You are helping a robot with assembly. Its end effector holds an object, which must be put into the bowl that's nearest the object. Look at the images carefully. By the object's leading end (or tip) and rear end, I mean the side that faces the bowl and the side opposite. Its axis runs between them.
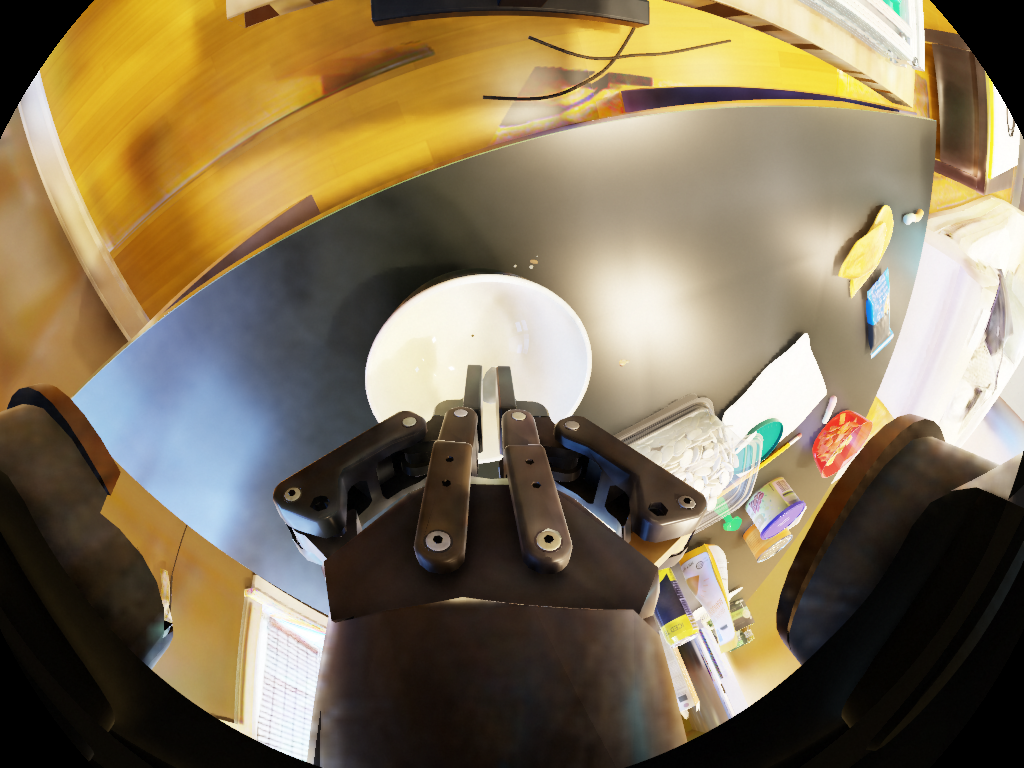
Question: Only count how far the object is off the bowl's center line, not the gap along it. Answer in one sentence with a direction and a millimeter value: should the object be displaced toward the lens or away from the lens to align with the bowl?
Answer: It should be displaced 6.4 mm away from the lens.

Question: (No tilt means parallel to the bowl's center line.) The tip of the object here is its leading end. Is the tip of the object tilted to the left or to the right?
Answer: The tip is tilted to the right.

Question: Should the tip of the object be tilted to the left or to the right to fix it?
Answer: The tip should be tilted to the left.

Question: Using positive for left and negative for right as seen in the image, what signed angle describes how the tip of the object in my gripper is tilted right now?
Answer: -4°

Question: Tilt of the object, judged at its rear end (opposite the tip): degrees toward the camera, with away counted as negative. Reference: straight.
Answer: 5°

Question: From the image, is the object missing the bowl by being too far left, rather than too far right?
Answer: No

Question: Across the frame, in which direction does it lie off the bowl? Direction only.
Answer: right

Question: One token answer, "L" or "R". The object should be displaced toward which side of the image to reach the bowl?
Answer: L
